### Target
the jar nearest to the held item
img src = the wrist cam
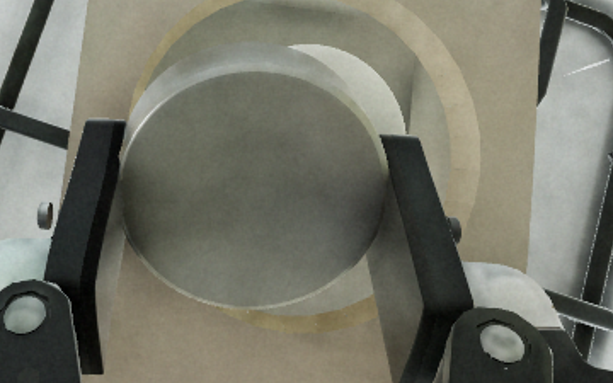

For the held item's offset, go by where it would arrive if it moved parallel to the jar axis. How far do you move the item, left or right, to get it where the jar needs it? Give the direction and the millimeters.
17 mm right

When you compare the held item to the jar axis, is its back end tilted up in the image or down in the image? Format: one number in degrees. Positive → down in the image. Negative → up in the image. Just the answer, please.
27

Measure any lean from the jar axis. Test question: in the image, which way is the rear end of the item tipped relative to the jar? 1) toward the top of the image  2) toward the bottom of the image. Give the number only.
2

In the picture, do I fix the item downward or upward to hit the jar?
Fix it upward in the picture.

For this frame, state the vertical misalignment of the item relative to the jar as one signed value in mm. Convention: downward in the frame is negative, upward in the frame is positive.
-5 mm

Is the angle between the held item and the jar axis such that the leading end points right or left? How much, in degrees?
6° right

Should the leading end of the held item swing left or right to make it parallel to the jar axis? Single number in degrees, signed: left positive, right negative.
6
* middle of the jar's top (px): x=314, y=139
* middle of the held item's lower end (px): x=246, y=161
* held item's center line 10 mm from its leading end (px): x=250, y=186
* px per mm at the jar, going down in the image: 5.0
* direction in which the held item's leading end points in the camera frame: [0.01, -0.33, 0.95]
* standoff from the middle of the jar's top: 15 mm
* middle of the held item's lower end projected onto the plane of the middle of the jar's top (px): x=233, y=163
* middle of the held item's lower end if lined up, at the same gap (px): x=336, y=134
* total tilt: 28°
